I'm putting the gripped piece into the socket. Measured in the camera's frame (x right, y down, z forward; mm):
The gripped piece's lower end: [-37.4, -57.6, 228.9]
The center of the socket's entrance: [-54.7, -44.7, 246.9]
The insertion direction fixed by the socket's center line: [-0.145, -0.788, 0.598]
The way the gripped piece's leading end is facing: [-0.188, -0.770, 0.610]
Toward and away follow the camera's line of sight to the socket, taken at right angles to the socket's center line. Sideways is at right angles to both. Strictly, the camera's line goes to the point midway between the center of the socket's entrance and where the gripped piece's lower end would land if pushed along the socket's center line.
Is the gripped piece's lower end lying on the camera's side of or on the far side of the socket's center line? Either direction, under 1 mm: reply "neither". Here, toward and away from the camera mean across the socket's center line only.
camera's side

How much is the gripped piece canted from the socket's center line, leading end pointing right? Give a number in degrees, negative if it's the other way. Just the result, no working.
-2

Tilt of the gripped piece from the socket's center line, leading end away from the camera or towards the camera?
away

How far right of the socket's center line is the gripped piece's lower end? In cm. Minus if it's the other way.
1.4
